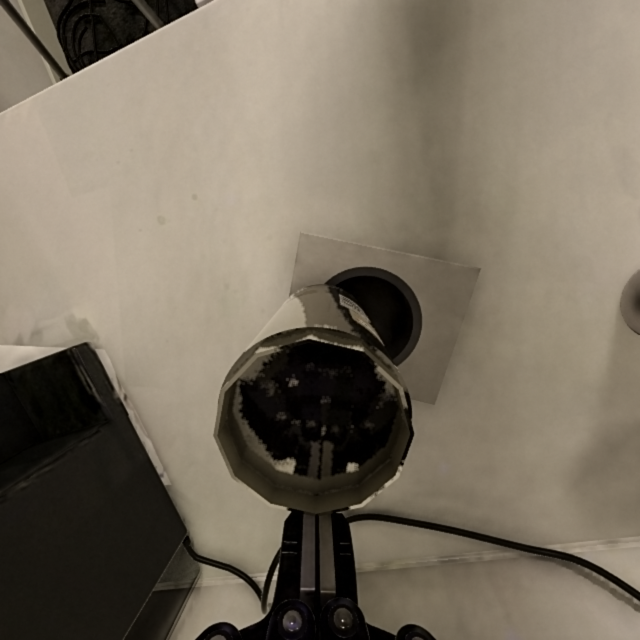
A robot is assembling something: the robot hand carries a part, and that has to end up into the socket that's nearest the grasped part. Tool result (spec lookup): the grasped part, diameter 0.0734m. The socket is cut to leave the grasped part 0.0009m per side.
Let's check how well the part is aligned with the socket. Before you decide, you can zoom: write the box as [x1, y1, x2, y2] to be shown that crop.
[140, 180, 480, 520]
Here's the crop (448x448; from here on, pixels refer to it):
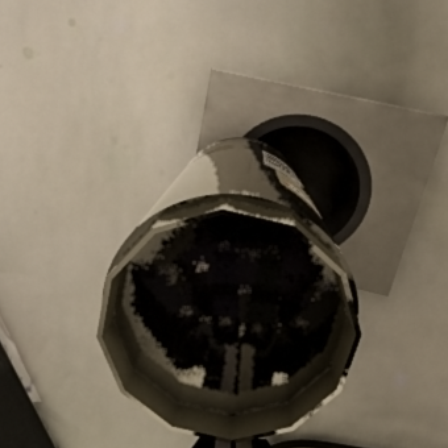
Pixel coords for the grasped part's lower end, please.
(239, 198)
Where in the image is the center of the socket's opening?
(295, 189)
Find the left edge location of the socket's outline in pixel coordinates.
(232, 187)
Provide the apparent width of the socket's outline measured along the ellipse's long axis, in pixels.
127 px
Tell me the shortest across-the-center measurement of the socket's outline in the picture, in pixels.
121 px
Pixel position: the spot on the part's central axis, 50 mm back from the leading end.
(236, 227)
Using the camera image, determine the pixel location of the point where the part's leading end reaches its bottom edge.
(239, 255)
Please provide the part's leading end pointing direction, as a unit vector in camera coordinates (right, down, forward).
[0.03, -0.24, 0.97]
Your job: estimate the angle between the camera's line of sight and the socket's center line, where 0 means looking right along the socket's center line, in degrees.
14 deg
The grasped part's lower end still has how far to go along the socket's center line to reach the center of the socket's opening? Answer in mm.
Can't tell exactly from nearly end-on: probably 0 to 10 mm. A look from the side would help.
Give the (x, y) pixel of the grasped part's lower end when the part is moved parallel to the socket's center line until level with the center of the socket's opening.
(240, 195)
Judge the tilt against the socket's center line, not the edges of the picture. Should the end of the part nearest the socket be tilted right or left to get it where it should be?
right
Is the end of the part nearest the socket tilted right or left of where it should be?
left
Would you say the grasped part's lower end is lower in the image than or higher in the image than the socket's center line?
lower
